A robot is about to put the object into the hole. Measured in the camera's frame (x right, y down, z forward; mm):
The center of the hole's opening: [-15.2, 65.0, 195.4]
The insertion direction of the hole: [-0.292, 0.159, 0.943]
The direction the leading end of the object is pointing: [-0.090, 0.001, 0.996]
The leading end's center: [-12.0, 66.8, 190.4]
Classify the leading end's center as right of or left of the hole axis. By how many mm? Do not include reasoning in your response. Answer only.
1.7 mm right

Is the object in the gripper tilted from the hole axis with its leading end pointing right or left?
Right

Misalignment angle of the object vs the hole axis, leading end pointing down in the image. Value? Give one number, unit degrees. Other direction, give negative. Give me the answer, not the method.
-9

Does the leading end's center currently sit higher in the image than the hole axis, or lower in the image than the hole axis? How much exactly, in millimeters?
2.7 mm lower
